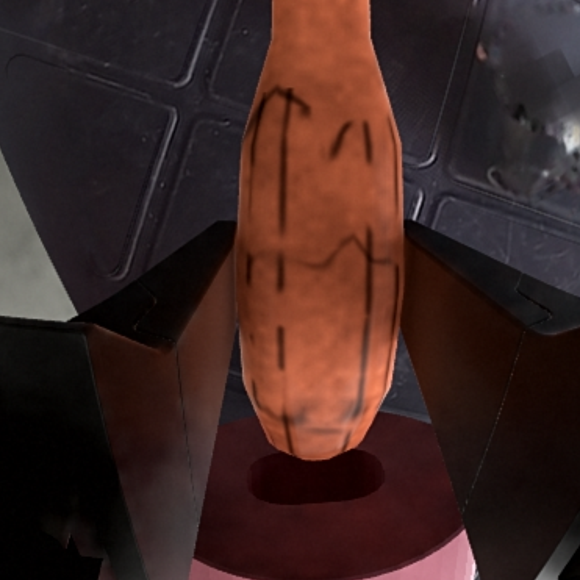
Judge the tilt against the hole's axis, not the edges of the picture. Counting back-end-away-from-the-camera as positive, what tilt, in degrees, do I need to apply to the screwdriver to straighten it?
8 degrees
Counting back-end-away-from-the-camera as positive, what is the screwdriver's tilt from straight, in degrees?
-8 degrees
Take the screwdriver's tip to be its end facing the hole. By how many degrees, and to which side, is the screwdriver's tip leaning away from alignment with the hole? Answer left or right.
3 degrees, left
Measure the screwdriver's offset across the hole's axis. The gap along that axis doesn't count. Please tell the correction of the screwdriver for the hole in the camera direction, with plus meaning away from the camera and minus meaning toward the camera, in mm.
+8.5 mm
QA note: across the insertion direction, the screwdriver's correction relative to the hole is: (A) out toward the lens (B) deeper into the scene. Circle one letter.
B
